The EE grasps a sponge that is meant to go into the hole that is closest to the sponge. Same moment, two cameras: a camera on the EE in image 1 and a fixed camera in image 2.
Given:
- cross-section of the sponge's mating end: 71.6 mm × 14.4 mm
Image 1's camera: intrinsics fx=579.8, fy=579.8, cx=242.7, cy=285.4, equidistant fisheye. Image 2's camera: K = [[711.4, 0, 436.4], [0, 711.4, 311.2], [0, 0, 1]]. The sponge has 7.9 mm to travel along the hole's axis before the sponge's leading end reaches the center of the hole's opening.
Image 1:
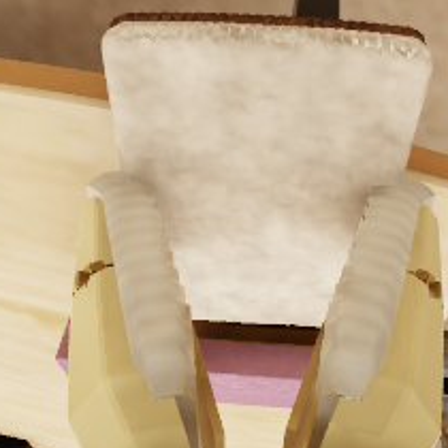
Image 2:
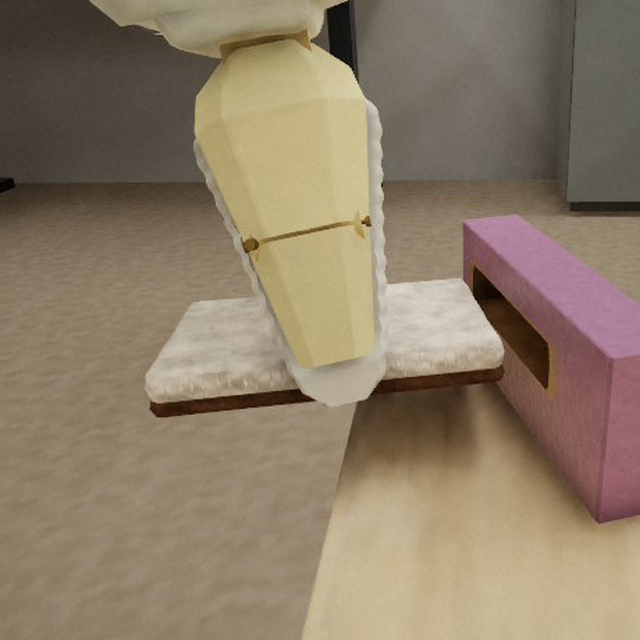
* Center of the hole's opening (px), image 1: [256, 322]
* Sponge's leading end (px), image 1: [254, 309]
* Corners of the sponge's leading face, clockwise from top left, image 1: [157, 290], [352, 298], [354, 330], [152, 321]
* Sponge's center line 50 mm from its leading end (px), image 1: [259, 206]
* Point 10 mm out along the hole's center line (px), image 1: [253, 306]
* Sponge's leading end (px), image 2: [484, 323]
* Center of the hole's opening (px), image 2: [506, 320]
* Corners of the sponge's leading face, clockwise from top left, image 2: [466, 278], [507, 339], [508, 379], [467, 310]
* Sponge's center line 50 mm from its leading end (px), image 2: [340, 337]
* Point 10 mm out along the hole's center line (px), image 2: [478, 324]
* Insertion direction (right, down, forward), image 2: [0.96, -0.13, 0.24]
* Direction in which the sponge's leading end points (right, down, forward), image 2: [0.99, -0.09, 0.12]
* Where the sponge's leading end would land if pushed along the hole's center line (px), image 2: [506, 320]
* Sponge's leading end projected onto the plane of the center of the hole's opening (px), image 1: [256, 322]
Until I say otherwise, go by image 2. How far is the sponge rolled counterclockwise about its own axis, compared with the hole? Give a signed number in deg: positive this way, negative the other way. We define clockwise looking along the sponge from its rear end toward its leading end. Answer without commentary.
6
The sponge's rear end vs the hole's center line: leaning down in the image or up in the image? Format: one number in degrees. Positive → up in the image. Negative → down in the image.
2
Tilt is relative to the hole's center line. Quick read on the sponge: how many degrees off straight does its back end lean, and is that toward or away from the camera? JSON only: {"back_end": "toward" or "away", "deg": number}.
{"back_end": "away", "deg": 7}
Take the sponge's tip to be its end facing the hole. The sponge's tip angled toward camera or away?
toward
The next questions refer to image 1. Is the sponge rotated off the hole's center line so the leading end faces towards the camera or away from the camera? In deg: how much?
Away, 1°
